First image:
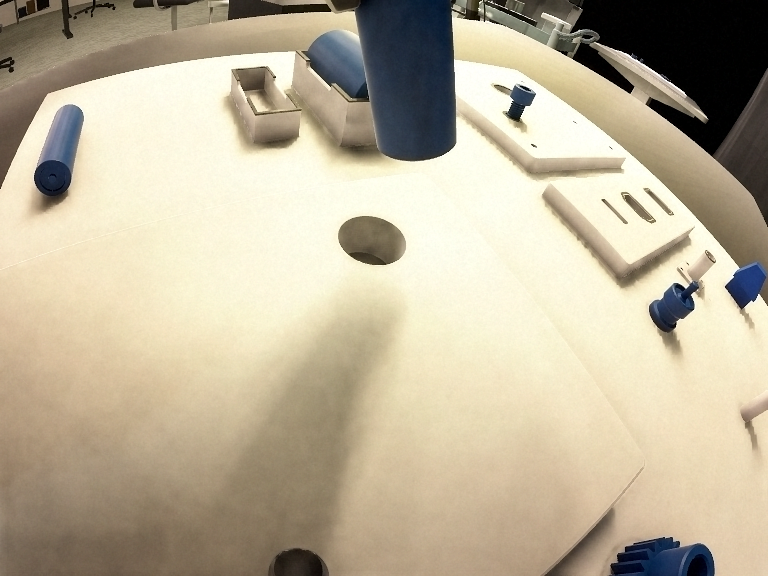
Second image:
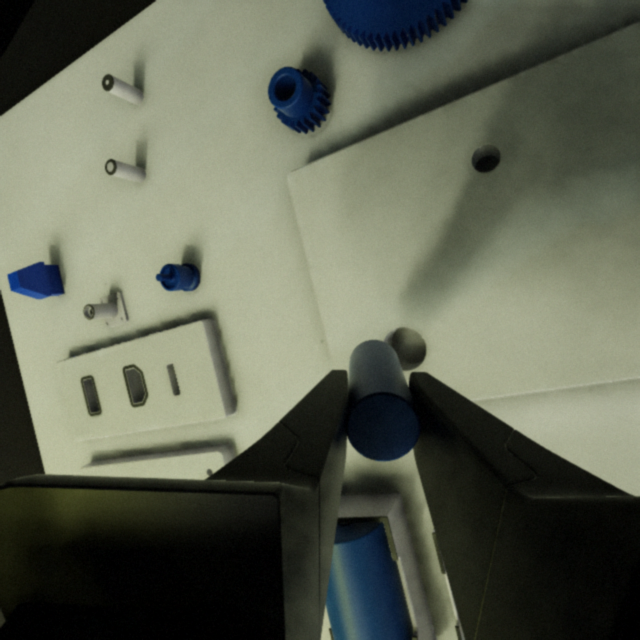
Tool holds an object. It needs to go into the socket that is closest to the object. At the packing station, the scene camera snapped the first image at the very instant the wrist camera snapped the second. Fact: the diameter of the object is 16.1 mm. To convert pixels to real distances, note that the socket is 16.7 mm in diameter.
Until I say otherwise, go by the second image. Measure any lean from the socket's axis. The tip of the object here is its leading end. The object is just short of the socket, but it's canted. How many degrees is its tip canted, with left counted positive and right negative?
+19°
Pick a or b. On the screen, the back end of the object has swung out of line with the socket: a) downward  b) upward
a
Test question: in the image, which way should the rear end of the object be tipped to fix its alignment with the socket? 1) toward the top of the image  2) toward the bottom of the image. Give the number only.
1
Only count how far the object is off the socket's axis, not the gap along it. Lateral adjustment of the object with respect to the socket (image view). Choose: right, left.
Right
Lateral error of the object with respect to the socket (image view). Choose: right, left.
Left
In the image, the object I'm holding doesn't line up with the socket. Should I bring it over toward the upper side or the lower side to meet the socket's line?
upper
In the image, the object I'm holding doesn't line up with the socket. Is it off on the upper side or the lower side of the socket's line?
lower
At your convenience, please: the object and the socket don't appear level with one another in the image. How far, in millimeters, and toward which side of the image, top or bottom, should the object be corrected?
Toward the top, 1 mm
